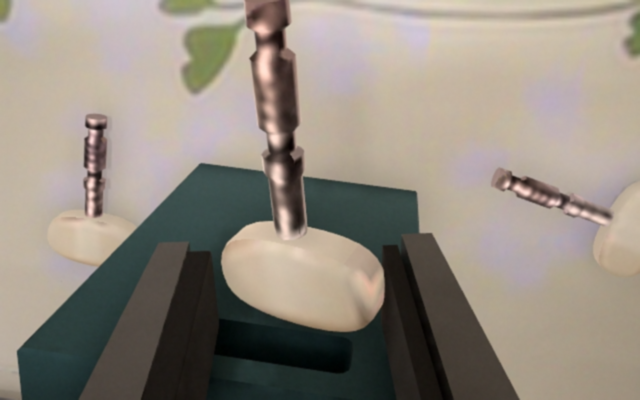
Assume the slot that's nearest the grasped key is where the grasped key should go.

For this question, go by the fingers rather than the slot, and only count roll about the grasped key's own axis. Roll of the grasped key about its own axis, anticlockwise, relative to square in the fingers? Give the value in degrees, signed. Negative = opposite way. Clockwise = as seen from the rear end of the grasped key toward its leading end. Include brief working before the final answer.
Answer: Across its leading end, its midline runs from (255, 301) to (362, 329)
Square in the fingers, that would run from (246, 319) to (366, 309)
So it's rolled about 29° clockwise
Answer: -29
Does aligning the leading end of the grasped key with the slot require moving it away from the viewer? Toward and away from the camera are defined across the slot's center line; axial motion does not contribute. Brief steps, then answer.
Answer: Leading end at (306, 314), slot at (261, 342)
Gap along the axis ≈ 3.2 mm
Pushed straight in, it lands at (304, 333)
Its miss has a component of 12.2 px away from the viewer
Scale that way ≈ 4.08 px/mm
Offset = 12.2 / 4.08 = 3.0 mm
Answer: No
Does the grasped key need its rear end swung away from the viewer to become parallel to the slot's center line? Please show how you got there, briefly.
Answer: If it were straight, the grasped key would be seen about 58° from end-on
It's seen about 51° from end-on
Its rear end leans 58 - 51 = 7° toward the viewer, so its leading end points away from the viewer
Answer: Yes
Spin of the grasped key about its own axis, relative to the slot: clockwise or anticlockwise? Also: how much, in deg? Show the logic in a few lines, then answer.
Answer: Across its leading end, its midline runs from (255, 301) to (362, 329)
Matched to the slot, that would run from (247, 313) to (366, 315)
So it's rolled about 20° clockwise
Answer: 20° clockwise
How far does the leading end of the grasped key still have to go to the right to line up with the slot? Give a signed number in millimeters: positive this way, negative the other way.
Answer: -6.0
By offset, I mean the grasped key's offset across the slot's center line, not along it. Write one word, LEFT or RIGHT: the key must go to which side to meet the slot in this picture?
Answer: LEFT
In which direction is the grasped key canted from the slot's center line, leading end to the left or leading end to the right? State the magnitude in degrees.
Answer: 10° right
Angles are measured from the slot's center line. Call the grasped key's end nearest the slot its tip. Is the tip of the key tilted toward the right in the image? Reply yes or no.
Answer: yes
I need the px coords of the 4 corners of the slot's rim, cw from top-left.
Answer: (182, 312), (354, 338), (349, 375), (161, 346)
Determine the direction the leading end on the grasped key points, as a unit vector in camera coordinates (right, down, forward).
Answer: [0.08, 0.87, 0.48]
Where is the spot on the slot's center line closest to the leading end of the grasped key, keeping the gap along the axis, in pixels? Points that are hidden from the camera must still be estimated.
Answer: (262, 323)
